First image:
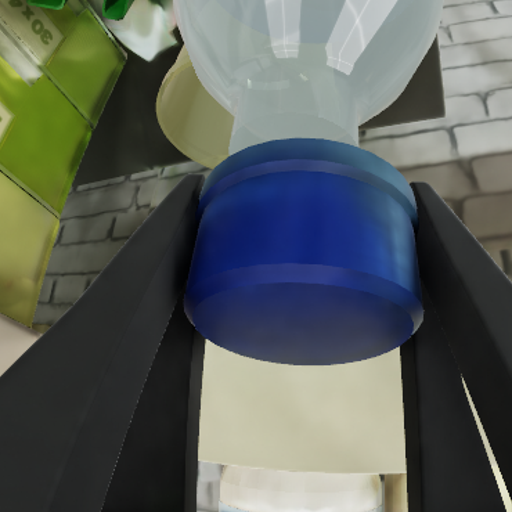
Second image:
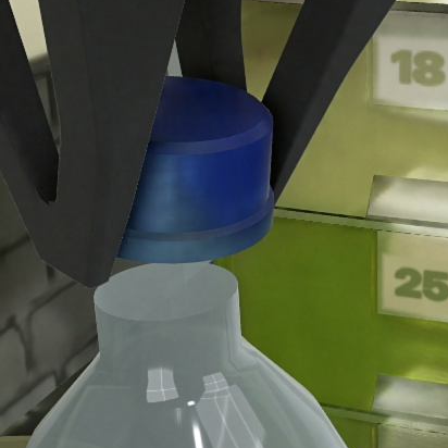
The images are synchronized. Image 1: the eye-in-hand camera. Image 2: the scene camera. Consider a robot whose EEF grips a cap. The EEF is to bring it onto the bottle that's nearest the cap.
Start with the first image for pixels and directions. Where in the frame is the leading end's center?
(307, 218)

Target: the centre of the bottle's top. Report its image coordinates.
(293, 157)

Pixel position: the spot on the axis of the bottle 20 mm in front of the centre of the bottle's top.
(287, 249)

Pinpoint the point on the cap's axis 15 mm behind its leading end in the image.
(303, 301)

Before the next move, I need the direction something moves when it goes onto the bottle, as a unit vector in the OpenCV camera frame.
[0.00, -0.84, 0.55]

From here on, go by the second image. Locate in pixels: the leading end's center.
(170, 214)

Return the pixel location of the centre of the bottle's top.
(166, 289)

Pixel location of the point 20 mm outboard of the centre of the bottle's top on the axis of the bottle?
(158, 187)

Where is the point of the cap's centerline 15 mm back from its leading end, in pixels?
(172, 134)

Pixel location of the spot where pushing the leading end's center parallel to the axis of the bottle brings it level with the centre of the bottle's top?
(177, 304)

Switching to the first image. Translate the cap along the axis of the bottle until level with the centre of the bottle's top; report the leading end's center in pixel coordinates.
(311, 136)

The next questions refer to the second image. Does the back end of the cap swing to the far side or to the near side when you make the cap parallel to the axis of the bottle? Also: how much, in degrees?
6° to the far side

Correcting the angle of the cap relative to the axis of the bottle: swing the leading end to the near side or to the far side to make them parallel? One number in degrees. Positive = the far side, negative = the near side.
-6

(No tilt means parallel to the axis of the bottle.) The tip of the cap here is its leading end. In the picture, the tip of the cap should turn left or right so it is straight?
right

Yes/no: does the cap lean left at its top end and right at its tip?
no

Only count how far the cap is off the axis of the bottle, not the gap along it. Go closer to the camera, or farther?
Farther.

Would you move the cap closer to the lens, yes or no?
No

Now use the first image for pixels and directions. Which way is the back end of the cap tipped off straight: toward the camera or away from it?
The back end is tipped toward the camera.
